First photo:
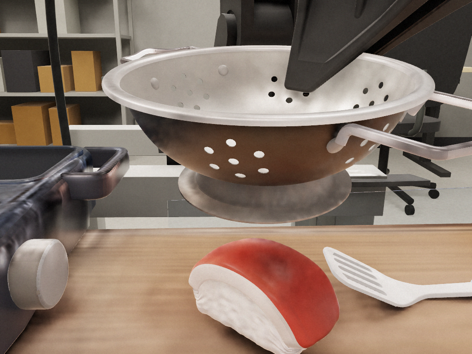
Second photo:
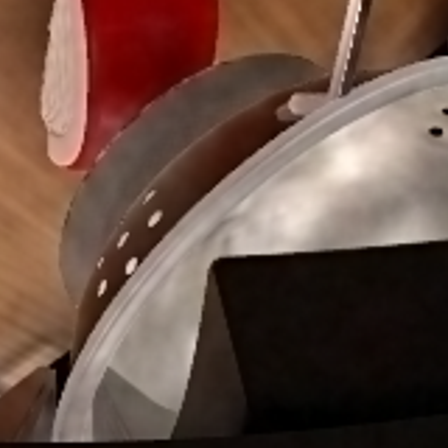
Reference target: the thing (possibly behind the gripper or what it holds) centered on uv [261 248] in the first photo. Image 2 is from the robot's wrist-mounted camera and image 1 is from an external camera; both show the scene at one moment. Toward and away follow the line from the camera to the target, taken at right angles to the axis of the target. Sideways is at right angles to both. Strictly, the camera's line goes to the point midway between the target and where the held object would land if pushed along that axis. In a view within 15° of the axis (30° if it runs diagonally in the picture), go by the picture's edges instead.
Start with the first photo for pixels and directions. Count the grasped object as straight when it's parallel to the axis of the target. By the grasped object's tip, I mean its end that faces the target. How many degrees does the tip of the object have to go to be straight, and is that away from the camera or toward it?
9.4°, toward the camera
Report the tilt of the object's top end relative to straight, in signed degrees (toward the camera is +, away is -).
+9.4°
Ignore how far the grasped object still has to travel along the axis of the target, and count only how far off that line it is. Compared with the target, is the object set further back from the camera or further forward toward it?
Further forward
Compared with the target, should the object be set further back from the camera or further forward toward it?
Further back
